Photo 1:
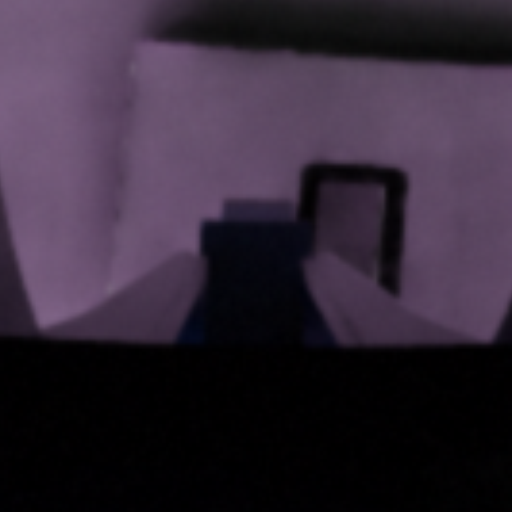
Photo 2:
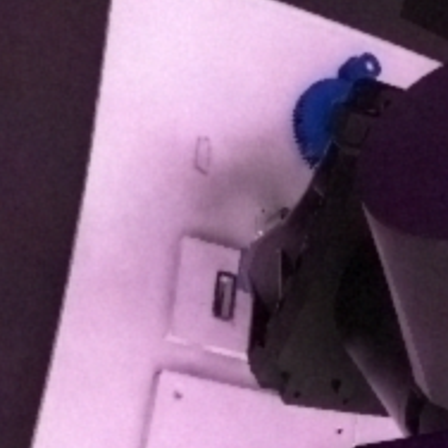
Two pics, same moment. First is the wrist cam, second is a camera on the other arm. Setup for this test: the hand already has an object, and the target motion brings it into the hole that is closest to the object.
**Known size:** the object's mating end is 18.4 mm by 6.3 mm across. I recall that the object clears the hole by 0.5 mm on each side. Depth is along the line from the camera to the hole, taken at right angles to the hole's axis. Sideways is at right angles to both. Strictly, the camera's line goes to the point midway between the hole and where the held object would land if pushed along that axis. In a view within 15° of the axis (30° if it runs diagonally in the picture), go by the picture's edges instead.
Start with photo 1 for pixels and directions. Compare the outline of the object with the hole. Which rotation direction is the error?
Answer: Counterclockwise
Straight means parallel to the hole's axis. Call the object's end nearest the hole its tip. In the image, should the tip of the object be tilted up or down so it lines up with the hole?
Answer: down
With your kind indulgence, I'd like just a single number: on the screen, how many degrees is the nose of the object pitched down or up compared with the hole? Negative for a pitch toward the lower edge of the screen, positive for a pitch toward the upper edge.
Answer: +13°
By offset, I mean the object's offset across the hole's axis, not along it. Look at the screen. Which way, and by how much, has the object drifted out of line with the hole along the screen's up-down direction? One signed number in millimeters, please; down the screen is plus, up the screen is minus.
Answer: -0.8 mm
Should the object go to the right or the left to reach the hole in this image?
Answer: The right
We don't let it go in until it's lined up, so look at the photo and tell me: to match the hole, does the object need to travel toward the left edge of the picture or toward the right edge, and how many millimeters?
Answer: Toward the right edge, 9.1 mm
